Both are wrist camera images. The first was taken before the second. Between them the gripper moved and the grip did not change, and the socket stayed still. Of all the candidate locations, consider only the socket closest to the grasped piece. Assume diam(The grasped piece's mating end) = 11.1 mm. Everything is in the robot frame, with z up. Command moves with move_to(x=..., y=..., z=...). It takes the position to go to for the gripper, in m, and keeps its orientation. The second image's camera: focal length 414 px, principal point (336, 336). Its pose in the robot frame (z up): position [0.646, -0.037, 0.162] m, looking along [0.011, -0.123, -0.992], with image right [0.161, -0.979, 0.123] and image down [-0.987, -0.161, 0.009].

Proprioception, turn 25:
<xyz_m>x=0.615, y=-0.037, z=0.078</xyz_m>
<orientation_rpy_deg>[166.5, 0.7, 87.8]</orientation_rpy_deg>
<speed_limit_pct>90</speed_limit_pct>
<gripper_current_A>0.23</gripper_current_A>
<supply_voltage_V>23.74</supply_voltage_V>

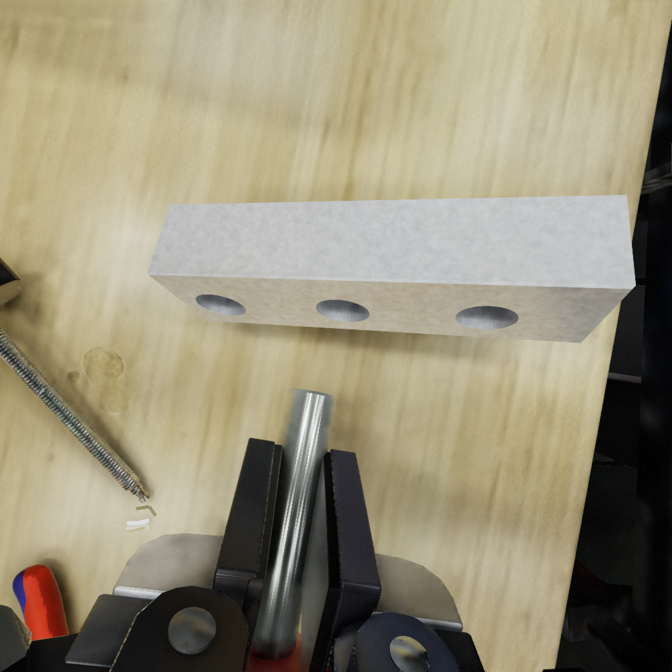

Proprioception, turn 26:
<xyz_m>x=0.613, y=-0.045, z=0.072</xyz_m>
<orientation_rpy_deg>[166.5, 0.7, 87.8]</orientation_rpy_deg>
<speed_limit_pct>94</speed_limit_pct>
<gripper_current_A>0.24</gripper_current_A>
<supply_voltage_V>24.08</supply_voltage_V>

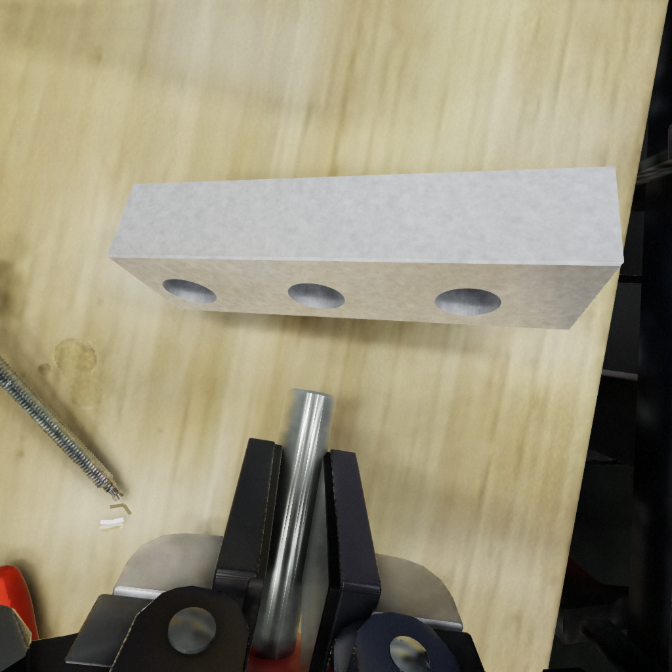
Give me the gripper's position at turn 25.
x=0.615, y=-0.037, z=0.078
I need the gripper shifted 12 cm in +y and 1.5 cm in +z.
move_to(x=0.613, y=0.075, z=0.087)
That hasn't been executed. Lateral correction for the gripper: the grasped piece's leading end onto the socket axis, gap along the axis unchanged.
move_to(x=0.612, y=-0.043, z=0.068)
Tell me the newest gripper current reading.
0.24 A
